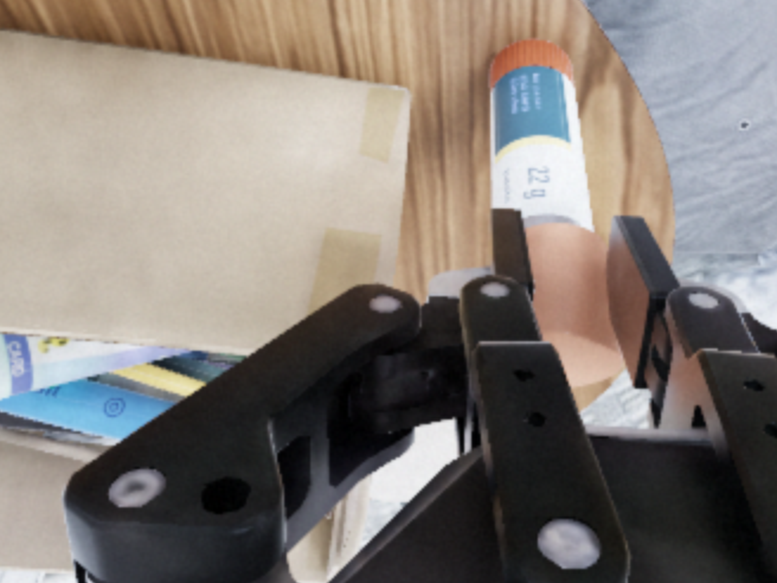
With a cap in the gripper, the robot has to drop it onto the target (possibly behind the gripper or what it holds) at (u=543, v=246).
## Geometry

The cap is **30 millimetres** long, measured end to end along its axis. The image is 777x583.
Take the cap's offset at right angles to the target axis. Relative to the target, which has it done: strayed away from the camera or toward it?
toward
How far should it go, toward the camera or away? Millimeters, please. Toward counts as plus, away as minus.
-6.6 mm
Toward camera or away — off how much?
6.6 mm toward the camera.
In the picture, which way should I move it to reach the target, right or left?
left
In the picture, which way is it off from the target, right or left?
right
